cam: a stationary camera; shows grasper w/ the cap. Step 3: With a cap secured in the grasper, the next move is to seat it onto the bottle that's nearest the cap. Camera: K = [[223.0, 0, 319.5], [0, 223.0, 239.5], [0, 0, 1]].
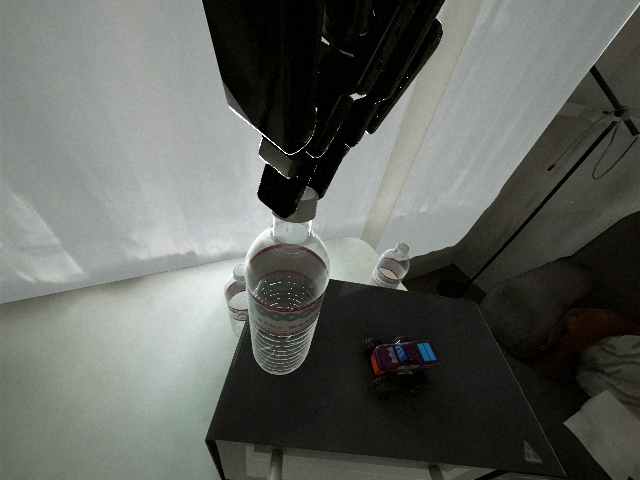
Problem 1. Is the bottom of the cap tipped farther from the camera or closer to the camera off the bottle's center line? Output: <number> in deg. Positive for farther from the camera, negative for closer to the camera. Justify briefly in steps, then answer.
If it were straight, the cap would be seen about 55° from end-on
It's seen about 62° from end-on
Its back end leans 62 - 55 = 7° farther from the camera, so its bottom points closer to the camera
Final answer: -7
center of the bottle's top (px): [291, 231]
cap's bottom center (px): [293, 211]
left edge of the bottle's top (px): [269, 228]
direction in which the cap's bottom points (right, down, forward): [-0.16, 0.81, 0.57]
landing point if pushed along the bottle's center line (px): [291, 230]
